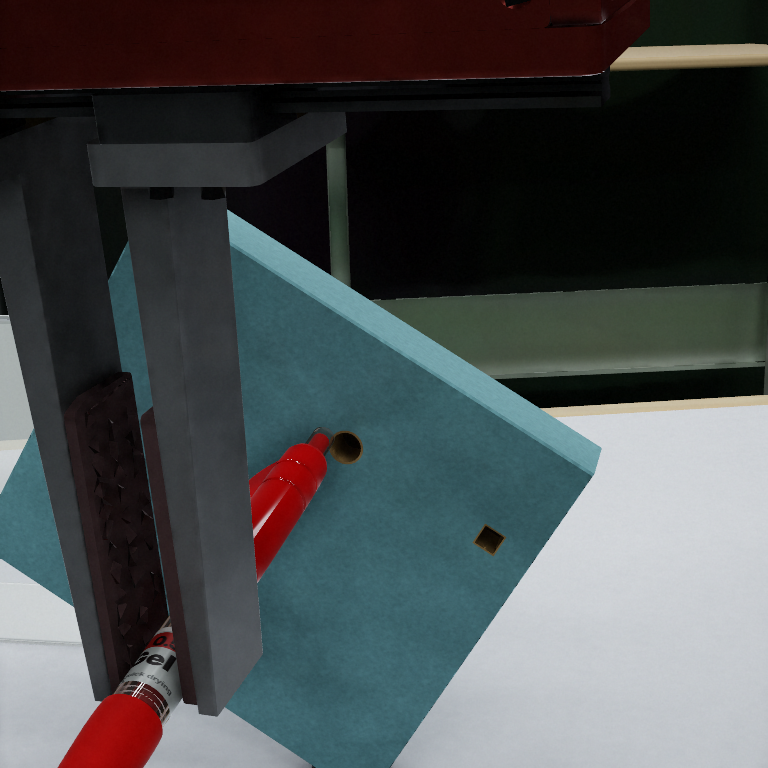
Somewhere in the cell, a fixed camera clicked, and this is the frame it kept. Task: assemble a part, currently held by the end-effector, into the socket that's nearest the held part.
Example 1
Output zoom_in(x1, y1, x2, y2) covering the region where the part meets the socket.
zoom_in(270, 370, 380, 480)
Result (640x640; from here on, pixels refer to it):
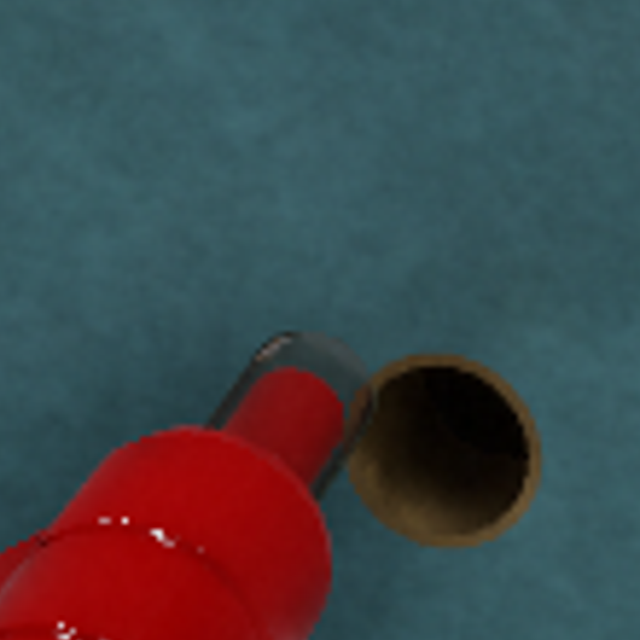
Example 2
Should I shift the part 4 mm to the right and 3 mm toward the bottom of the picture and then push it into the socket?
Not yet. Swing the part's tail end 4° to the right and 13° toward the top of the picture, pivoting on its leading end. Then make that move, and slide it straight in.
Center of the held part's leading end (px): (323, 374)
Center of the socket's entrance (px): (442, 451)
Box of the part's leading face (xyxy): [260, 315, 385, 432]
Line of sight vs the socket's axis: 24°
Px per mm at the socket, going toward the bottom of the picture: 24.3
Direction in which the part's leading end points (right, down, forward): [0.30, -0.47, 0.83]
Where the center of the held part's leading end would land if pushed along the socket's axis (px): (334, 362)
